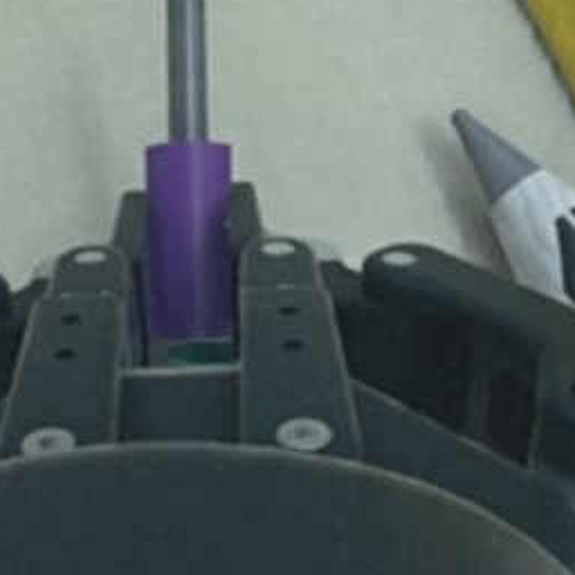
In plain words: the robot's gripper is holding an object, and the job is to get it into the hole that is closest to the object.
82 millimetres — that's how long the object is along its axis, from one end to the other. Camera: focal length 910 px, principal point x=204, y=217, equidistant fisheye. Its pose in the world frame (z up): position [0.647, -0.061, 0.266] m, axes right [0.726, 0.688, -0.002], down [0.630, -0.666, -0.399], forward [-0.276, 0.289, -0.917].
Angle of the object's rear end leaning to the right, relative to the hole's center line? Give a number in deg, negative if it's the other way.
-1
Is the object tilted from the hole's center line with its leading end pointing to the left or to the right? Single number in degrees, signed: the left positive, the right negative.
-1
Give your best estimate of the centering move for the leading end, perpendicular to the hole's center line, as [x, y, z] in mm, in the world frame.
[2.8, 2.6, 0.1]
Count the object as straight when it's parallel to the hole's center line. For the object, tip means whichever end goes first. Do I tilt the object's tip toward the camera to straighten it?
No.
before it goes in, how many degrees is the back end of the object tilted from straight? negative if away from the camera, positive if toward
-10°
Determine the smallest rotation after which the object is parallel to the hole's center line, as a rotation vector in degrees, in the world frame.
[7, 7, -1]
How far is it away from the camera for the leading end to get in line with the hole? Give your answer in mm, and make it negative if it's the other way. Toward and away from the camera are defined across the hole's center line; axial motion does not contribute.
-0.1
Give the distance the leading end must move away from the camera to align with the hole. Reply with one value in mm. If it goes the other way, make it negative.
-0.1
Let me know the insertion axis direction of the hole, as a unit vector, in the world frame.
[0.59, -0.63, -0.50]
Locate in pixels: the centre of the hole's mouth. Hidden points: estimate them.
x=211, y=352
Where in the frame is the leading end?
x=192, y=336
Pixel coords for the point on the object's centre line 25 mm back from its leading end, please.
x=189, y=211
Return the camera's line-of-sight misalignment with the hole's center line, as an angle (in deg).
75°
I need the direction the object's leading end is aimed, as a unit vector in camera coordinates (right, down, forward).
[0.02, 1.00, -0.06]
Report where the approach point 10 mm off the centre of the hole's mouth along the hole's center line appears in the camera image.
x=211, y=303
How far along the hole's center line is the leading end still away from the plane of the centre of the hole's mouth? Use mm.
3.2 mm
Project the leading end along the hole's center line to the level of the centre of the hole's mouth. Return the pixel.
x=192, y=352
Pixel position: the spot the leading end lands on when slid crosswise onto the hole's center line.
x=211, y=337
